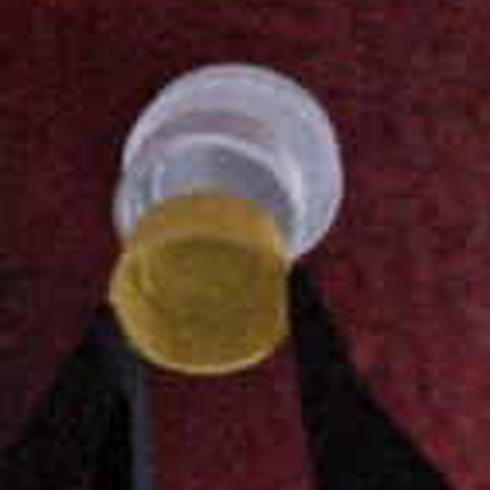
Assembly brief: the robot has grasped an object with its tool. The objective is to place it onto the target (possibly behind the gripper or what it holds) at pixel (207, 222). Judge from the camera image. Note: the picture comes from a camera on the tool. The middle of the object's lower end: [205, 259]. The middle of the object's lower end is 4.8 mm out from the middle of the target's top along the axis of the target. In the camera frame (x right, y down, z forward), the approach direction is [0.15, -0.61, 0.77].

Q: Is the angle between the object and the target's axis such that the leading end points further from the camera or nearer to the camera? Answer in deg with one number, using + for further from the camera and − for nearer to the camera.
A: 0
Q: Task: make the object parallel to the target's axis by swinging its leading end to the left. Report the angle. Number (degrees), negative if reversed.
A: -6
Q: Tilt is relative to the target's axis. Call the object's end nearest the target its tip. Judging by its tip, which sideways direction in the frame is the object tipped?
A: Left
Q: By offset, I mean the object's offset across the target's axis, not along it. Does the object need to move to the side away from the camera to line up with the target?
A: No
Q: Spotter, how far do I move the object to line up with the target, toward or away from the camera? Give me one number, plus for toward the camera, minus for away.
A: +4.8 mm
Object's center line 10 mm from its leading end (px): [203, 294]
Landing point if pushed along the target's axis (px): [208, 245]
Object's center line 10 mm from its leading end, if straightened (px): [197, 292]
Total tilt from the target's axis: 6°
